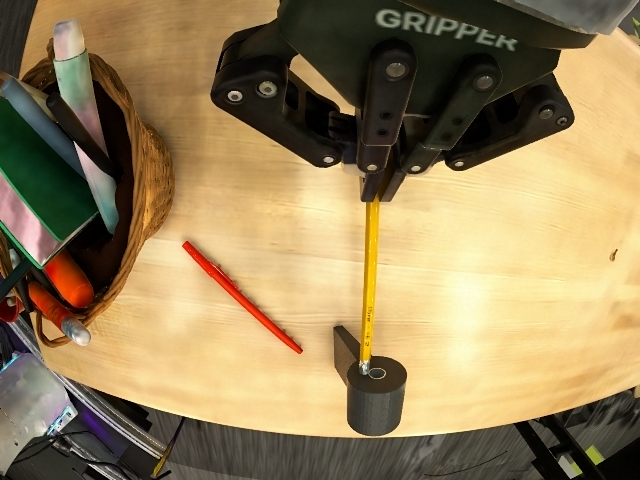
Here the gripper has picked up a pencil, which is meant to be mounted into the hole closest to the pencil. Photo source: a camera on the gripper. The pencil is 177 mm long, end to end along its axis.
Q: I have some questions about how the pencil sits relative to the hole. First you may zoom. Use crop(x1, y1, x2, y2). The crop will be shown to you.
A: crop(310, 300, 410, 400)
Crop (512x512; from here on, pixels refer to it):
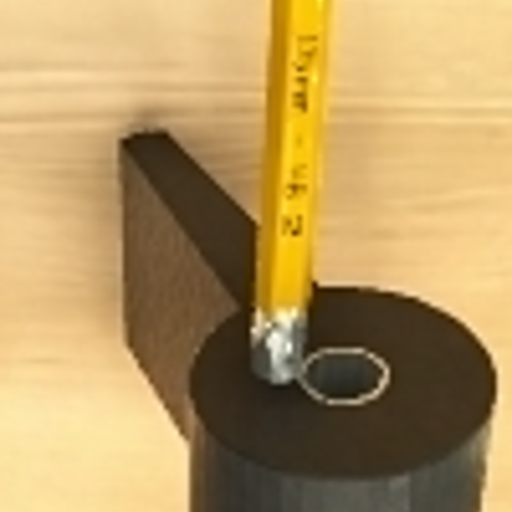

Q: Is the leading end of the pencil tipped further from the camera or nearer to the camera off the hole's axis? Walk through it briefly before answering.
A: Leading end at (277, 364)
50 mm back along its center line: (297, 83)
If it were straight, that would be at (284, 70)
The difference has a component of 11.8 px nearer to the camera
At about 3.68 px/mm, that's 11.8 / 3.68 = 3.2 mm
Its tail end leans asin(3.2 / 50) = 4° that way, so its leading end points further from the camera
Answer: further

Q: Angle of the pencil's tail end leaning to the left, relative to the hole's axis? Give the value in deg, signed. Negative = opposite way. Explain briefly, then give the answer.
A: Leading end at (277, 364)
50 mm back along its center line: (297, 83)
If it were straight, that would be at (284, 70)
The difference has a component of 13.5 px to the right
At about 7.66 px/mm, that's 13.5 / 7.66 = 1.8 mm
Its tail end leans asin(1.8 / 50) = 2° that way, so its leading end points to the left
Answer: -2

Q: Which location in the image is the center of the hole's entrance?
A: (343, 374)

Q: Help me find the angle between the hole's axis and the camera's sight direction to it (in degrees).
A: 50°

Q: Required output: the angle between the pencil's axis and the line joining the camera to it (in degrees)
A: 47°

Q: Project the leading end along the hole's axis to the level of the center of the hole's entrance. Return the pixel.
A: (277, 374)

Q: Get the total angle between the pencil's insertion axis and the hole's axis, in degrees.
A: 4°
